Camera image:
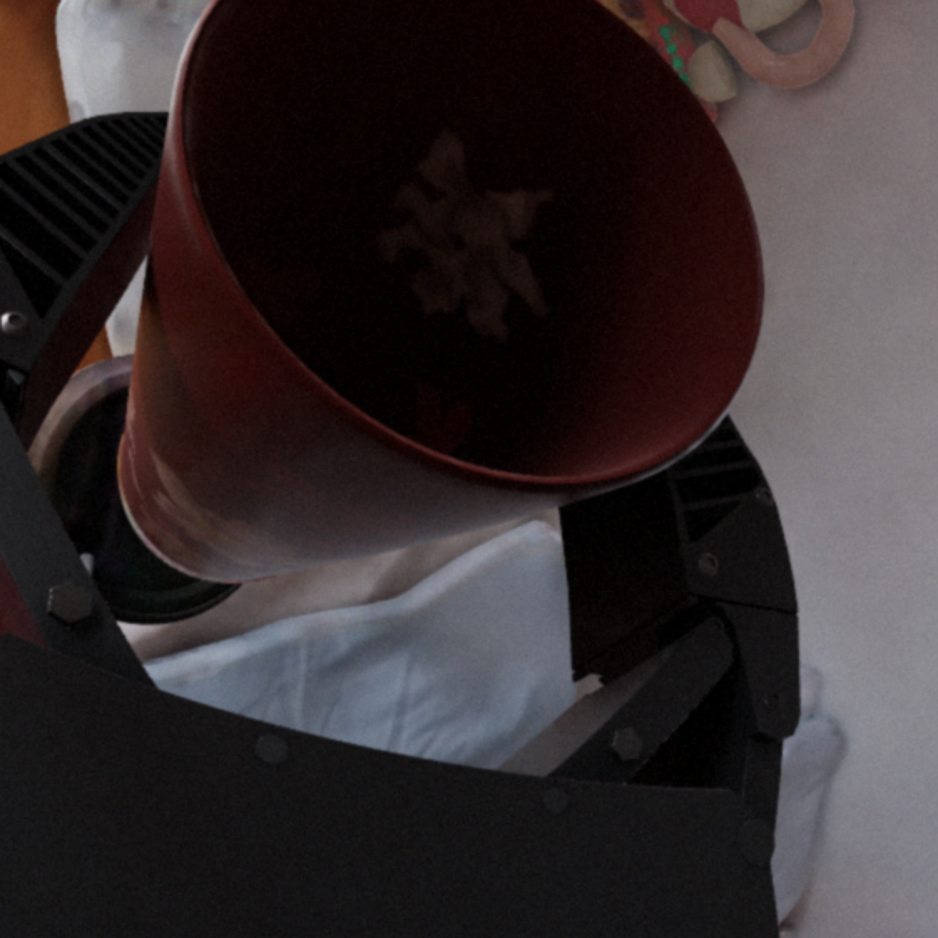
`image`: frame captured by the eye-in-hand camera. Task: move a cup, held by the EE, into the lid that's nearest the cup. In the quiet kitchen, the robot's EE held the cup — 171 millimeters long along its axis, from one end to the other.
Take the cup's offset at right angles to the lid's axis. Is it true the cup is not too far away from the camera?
No
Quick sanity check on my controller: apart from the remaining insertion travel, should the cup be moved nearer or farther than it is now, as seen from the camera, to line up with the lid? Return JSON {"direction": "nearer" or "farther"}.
{"direction": "nearer"}
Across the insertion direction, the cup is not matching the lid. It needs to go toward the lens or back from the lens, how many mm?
Toward the lens, 11.3 mm.
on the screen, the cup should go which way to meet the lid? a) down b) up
a
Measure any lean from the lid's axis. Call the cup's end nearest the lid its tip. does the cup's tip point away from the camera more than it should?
yes
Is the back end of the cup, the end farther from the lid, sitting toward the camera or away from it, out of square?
Toward the camera
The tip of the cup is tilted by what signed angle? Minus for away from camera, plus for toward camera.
-14°
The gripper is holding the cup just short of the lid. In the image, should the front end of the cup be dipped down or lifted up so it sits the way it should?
up
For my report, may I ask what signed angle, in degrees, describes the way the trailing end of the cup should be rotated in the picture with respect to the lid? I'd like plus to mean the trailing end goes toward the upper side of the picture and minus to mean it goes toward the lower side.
-13°
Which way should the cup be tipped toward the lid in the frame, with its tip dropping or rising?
rising
